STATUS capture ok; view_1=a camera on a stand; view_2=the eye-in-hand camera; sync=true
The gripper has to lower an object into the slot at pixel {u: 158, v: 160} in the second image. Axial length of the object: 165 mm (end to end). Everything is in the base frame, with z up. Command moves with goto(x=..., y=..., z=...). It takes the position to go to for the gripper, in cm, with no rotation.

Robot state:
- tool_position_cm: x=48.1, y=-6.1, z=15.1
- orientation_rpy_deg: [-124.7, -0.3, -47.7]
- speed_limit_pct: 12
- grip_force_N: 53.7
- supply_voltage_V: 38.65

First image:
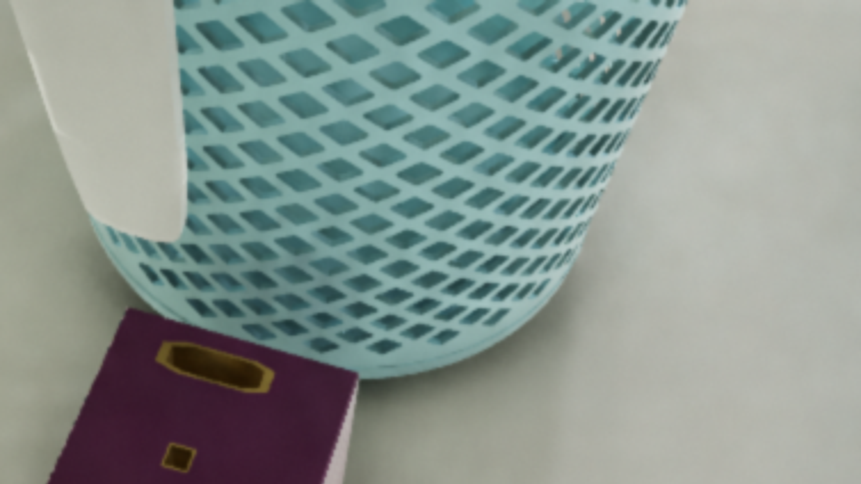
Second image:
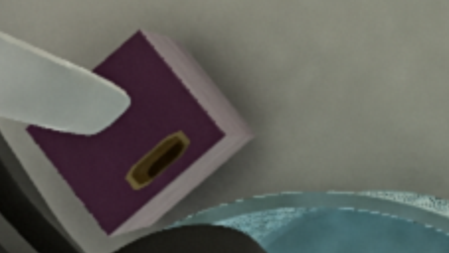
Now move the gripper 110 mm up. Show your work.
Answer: Now at x=48.1, y=-6.1, z=15.1
Move by x=0.0, y=0.0, z=11.0
x: 48.1 + 0.0 = 48.1
y: -6.1 + 0.0 = -6.1
z: 15.1 + 11.0 = 26.1
=> goto(x=48.1, y=-6.1, z=26.1)
